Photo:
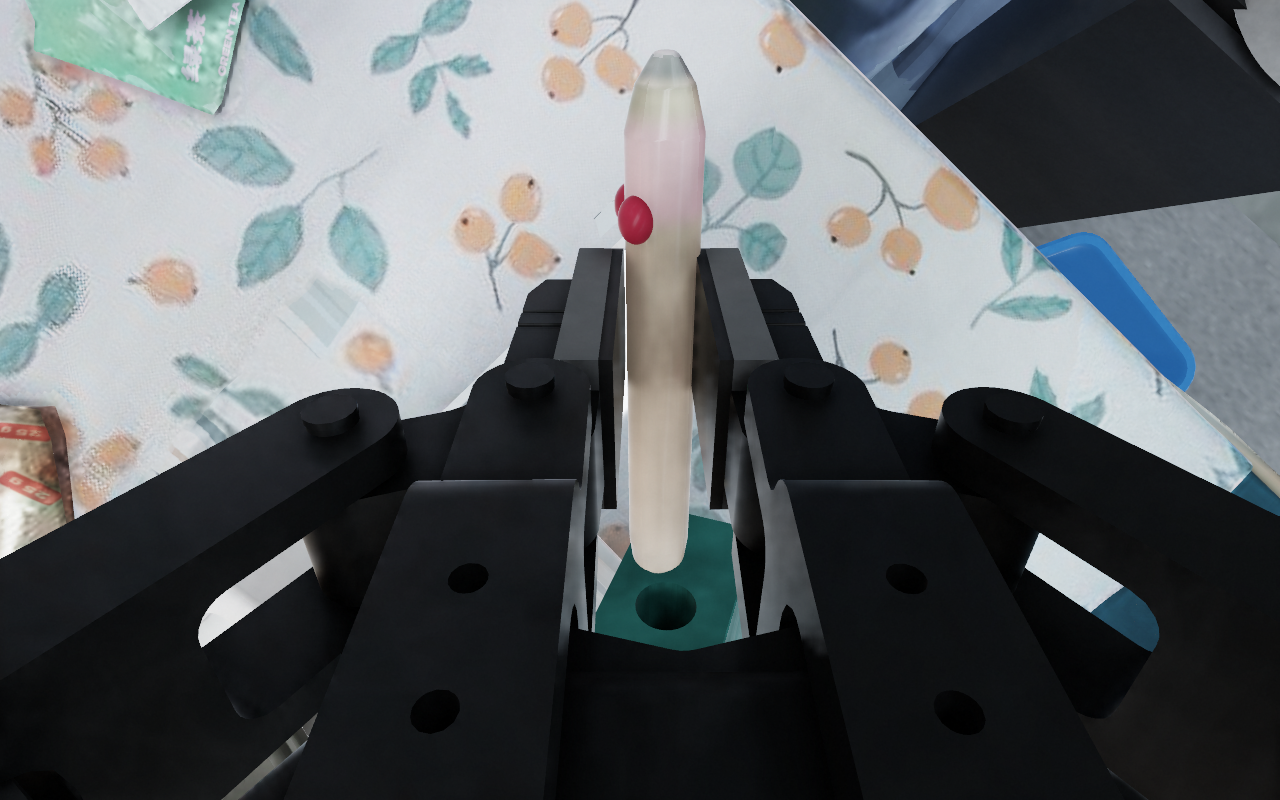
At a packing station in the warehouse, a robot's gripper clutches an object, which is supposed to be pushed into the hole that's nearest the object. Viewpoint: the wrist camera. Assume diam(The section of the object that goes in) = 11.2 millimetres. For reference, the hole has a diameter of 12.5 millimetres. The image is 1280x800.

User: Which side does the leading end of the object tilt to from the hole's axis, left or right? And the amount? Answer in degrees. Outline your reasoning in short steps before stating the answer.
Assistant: Leading end at (658, 564)
50 mm back along its center line: (661, 340)
If it were straight, that would be at (664, 340)
The difference has a component of 3.3 px left
At about 6.24 px/mm, that's 3.3 / 6.24 = 0.5 mm
Its back end leans asin(0.5 / 50) = 1° that way, so its leading end points right
Final answer: right, 1 degree
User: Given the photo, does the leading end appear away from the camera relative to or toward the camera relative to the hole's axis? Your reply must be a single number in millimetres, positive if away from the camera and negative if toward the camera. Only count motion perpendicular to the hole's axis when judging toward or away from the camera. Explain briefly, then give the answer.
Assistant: Leading end at (658, 564), hole at (665, 605)
Gap along the axis ≈ 10.1 mm
Pushed straight in, it lands at (657, 599)
Its miss has a component of 5.6 px away from the camera
Scale that way ≈ 3.8 px/mm
Offset = 5.6 / 3.8 = 1.5 mm
Final answer: +1.5
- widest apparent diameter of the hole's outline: 61 px
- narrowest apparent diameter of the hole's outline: 48 px
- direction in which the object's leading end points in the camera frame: [0.00, 0.84, 0.54]
